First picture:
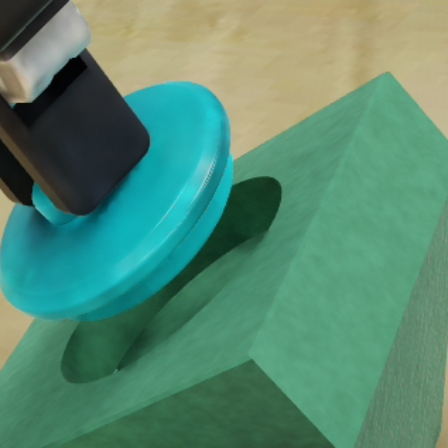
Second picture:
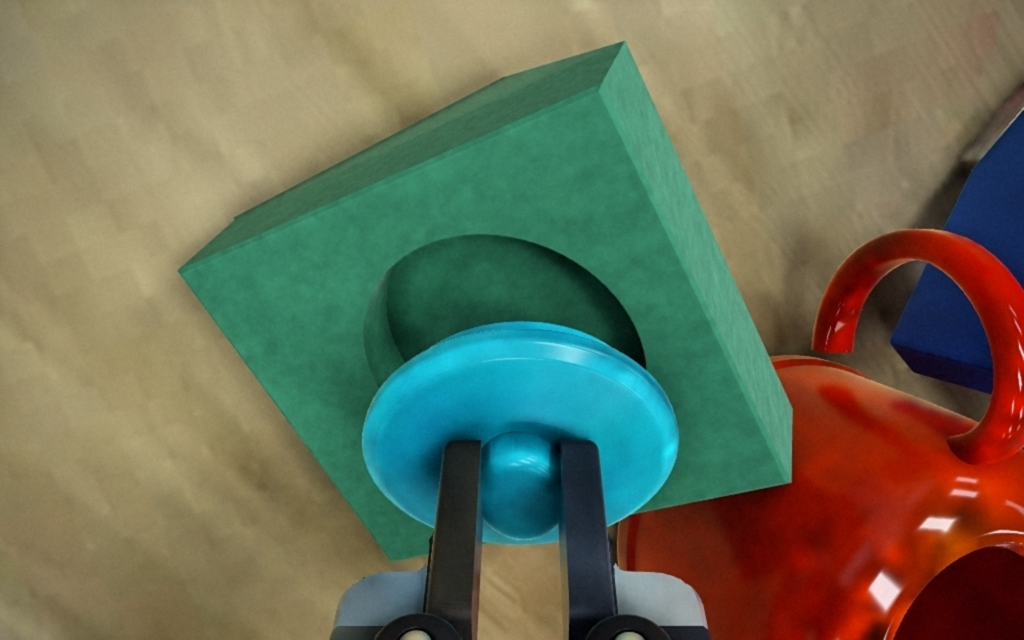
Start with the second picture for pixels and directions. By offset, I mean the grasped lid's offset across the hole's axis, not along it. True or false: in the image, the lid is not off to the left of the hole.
True
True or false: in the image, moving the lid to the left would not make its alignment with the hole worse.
True
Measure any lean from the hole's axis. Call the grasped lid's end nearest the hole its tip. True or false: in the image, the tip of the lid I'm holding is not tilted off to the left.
False
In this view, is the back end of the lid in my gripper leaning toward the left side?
No
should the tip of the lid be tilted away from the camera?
yes
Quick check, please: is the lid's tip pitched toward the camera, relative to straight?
Yes
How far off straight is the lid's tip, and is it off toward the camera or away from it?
3°, toward the camera
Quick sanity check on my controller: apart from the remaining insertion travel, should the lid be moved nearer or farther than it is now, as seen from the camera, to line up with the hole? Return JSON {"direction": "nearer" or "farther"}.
{"direction": "farther"}
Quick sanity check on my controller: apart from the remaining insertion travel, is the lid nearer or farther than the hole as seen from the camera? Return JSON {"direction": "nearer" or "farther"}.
{"direction": "nearer"}
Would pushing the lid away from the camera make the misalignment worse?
No
